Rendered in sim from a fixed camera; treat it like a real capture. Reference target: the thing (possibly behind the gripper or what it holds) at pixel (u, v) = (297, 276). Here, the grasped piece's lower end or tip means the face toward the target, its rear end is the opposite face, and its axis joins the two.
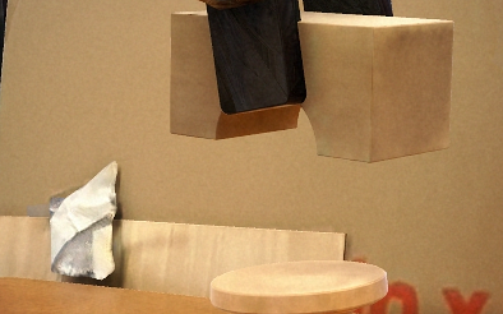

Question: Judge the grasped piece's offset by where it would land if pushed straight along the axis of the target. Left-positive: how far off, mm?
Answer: -4 mm

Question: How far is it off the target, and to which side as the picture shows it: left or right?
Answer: 4 mm to the right

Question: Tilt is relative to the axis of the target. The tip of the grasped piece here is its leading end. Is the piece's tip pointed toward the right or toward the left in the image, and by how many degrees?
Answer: Toward the left, 4°

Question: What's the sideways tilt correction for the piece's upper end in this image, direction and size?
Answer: Left, 4°

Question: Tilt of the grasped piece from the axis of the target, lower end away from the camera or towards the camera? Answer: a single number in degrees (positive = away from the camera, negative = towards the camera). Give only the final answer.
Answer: +3

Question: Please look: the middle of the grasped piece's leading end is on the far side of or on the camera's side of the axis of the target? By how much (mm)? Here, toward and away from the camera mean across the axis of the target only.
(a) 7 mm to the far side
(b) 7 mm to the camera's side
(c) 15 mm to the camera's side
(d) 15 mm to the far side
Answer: a

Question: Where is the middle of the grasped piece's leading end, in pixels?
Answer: (305, 141)

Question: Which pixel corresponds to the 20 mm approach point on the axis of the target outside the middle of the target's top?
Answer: (292, 190)

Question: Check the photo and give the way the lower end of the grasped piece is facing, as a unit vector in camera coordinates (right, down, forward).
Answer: [-0.01, 0.98, 0.18]

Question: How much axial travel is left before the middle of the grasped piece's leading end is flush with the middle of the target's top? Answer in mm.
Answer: 30 mm

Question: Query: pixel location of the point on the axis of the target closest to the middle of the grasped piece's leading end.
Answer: (289, 145)

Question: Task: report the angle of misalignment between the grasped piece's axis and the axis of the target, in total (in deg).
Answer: 5
